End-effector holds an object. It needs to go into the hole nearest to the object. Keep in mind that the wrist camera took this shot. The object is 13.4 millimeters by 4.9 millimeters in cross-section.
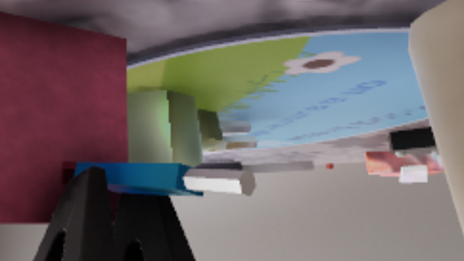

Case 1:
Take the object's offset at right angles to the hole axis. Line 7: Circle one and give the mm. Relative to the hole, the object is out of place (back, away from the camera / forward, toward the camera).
Back, away from the camera, 2.4 mm

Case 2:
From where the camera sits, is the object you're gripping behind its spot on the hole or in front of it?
Behind

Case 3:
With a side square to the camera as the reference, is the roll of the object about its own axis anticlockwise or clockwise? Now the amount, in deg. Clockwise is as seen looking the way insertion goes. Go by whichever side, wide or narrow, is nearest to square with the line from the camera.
12° clockwise

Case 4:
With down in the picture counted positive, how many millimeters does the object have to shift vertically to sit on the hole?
-1.4 mm

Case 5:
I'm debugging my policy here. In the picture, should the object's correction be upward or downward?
Upward

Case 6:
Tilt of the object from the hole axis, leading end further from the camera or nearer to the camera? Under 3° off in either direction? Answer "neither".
neither

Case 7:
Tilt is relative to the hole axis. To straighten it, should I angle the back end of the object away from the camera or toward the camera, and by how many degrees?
Away from the camera, 2 degrees

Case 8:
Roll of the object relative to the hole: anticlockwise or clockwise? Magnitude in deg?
11° clockwise
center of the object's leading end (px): [97, 177]
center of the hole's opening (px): [87, 174]
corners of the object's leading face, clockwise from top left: [77, 162], [120, 175], [116, 192], [72, 180]
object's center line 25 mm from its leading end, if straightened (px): [151, 168]
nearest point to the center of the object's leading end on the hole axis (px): [88, 173]
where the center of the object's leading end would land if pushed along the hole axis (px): [95, 178]
